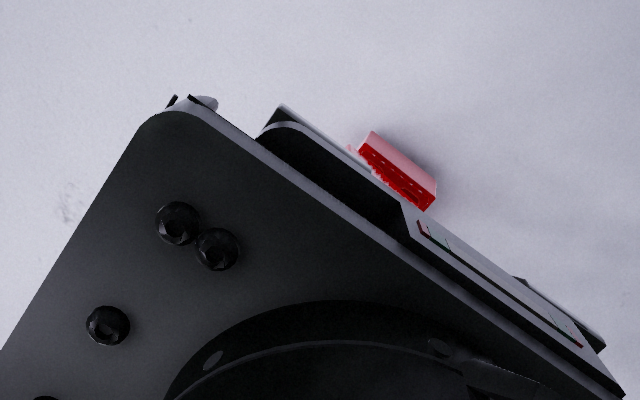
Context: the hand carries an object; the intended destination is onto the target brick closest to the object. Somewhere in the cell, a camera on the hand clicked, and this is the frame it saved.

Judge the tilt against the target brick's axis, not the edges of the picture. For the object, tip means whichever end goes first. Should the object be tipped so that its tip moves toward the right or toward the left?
Its tip should move toward the right.
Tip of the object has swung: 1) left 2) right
1
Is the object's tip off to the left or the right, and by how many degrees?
The left, 10°
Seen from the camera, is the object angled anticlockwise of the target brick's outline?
No
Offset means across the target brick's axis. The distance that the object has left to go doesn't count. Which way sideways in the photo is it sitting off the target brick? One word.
left
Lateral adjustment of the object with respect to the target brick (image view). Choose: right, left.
Right
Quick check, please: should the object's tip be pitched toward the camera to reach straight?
Yes
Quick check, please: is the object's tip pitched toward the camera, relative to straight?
No
